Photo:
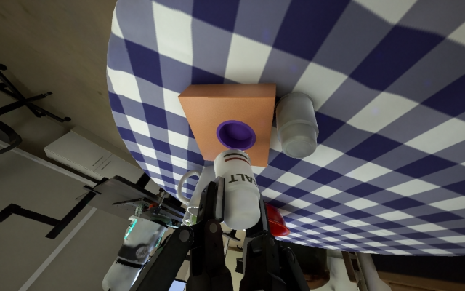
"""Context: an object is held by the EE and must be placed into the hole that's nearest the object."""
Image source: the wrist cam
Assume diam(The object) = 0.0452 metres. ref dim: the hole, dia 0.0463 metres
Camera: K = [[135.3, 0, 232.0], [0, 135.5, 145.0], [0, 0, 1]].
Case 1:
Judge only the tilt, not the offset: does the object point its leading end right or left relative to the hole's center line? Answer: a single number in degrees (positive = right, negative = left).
-16
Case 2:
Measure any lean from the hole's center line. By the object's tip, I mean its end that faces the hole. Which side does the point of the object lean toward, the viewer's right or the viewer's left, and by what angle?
The viewer's left, 16°
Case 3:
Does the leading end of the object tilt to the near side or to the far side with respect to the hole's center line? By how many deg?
Far side, 20 degrees
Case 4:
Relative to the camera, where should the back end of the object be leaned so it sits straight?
Away from the camera
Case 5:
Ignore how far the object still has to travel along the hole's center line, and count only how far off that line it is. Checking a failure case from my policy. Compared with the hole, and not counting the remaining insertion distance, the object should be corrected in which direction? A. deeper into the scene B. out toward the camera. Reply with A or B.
B
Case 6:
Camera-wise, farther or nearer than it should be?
Farther
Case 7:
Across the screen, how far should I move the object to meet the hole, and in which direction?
5.8 mm to the left
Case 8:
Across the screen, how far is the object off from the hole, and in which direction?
5.8 mm to the right
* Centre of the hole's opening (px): (235, 136)
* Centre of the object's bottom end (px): (232, 164)
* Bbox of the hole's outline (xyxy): [219, 123, 252, 148]
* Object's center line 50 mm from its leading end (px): (238, 198)
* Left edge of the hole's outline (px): (219, 132)
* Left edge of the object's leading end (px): (213, 161)
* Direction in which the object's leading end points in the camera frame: [-0.12, -0.51, 0.85]
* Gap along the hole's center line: 37.8 mm
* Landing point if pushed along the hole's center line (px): (238, 142)
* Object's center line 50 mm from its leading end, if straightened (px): (220, 205)
